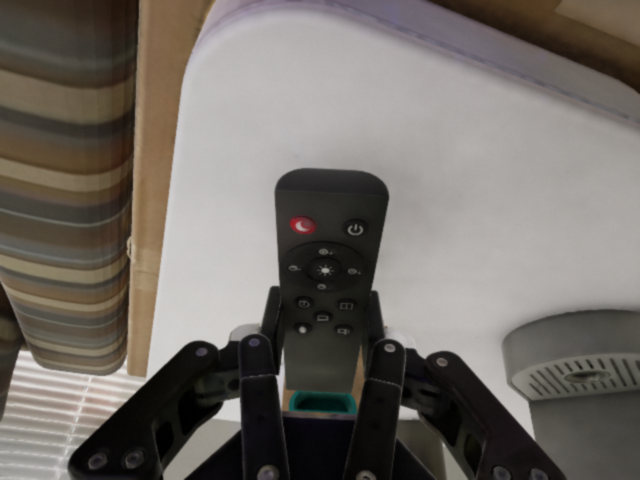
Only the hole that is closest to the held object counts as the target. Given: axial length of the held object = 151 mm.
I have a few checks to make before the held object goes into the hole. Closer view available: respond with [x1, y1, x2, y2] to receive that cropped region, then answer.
[200, 200, 430, 430]
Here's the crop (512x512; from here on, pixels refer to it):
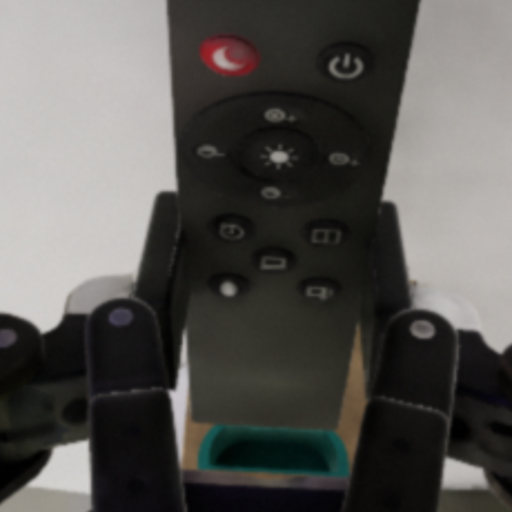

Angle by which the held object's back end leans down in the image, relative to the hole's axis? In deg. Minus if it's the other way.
-9

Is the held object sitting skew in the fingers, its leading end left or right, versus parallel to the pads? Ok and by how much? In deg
1° left

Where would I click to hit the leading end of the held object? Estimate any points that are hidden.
(265,403)

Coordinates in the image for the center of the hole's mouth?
(274,444)

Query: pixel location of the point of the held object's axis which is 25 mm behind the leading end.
(268,356)

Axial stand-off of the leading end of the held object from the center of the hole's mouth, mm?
Hard to tell when looking along the axis: probably 33 to 66 mm. A side view would settle it.

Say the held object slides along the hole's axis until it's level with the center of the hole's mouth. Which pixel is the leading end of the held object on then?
(263,448)

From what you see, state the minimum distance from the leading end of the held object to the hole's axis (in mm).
3.5
